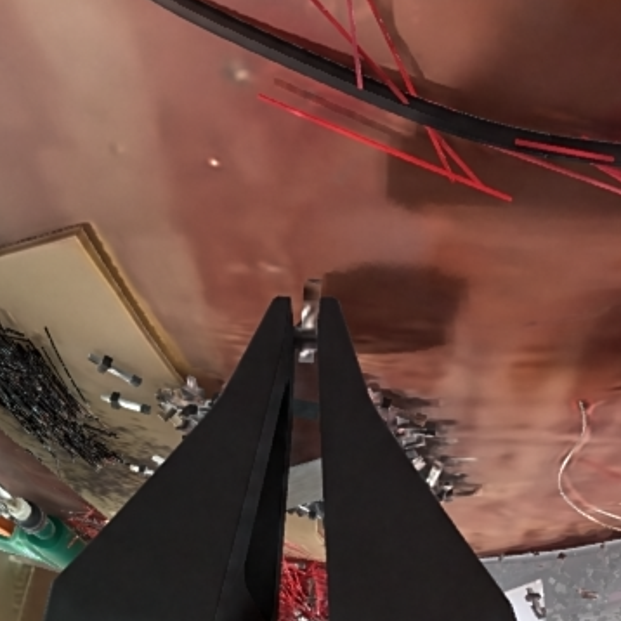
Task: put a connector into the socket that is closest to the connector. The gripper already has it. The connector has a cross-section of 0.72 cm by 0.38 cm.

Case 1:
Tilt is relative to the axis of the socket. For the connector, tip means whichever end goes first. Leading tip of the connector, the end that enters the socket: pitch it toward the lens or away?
Away
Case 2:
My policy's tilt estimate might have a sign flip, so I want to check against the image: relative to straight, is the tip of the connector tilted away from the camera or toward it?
The tip is tilted toward the camera.
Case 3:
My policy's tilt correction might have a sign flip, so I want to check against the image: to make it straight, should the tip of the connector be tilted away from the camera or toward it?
The tip should be tilted away from the camera.
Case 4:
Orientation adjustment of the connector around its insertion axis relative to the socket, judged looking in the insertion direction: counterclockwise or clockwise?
clockwise
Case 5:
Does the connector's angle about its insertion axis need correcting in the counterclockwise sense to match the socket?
No.
